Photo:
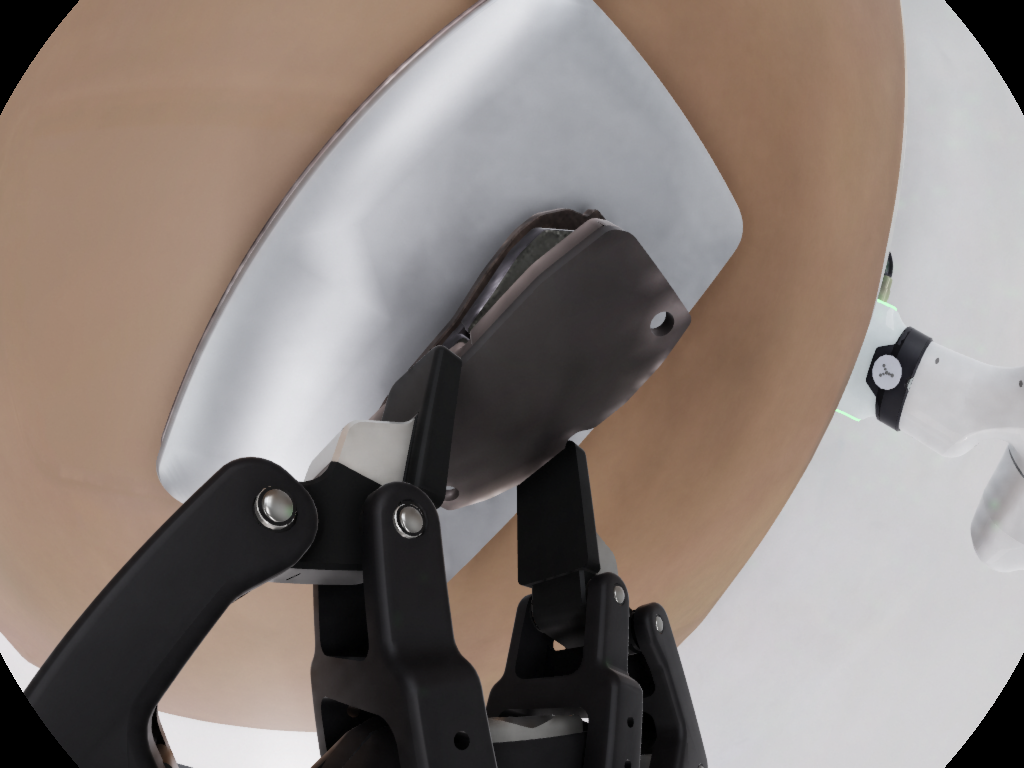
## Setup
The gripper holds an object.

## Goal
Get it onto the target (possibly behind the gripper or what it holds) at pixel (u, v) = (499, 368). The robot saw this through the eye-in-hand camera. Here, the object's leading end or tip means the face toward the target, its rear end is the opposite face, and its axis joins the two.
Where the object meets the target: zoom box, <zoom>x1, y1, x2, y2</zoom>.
<zoom>290, 60, 830, 600</zoom>
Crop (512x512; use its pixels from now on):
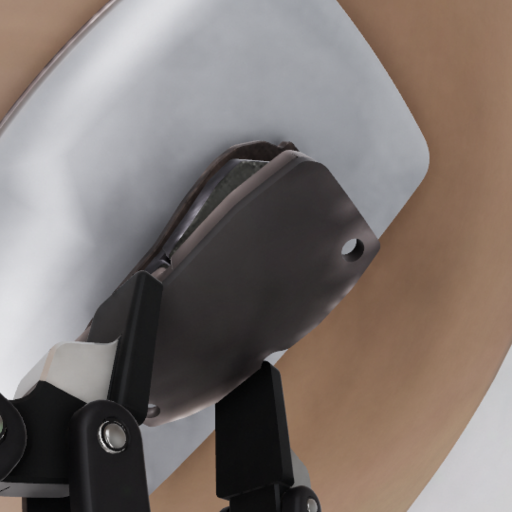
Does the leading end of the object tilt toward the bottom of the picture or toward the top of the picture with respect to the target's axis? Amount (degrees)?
Up, 8°
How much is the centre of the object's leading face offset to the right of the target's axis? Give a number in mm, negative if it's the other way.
-4.1
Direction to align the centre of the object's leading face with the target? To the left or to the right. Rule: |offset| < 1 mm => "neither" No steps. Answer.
Right
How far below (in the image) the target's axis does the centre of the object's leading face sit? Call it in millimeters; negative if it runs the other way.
-9.0
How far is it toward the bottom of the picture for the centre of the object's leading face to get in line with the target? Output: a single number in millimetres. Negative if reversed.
9.0
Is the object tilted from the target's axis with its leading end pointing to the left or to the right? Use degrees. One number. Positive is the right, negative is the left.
11
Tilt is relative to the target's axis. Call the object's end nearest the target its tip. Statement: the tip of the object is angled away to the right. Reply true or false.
true
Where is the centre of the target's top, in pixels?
(198, 292)
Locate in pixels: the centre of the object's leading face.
(197, 281)
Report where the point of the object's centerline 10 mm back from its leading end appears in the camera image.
(201, 300)
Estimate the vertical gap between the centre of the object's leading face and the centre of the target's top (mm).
11.5 mm
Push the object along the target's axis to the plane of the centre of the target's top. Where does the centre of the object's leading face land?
(185, 267)
